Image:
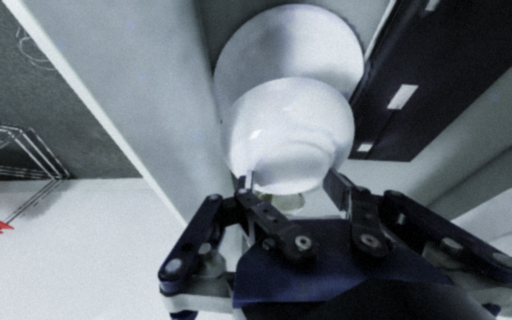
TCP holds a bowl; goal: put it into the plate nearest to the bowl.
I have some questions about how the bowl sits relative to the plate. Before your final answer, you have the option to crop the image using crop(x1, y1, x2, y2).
crop(170, 0, 450, 280)
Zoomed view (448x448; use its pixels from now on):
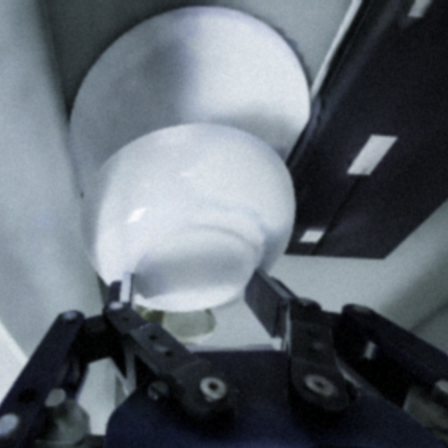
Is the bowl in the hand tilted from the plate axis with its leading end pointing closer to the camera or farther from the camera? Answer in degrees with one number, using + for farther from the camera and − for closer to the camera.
0
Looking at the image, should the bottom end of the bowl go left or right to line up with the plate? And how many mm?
right, 11 mm
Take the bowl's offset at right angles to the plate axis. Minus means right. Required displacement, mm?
-11 mm
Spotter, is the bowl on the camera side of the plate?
No
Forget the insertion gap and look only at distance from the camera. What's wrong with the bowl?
Too far from the camera.
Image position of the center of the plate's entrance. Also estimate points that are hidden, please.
x=185, y=160
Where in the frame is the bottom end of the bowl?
x=183, y=230
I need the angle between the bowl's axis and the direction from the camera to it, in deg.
42 deg
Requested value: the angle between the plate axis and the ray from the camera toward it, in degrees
29 deg
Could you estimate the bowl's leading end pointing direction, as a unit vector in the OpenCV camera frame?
[-0.02, -0.72, 0.69]
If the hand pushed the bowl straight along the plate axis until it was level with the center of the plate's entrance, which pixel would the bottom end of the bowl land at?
x=175, y=186
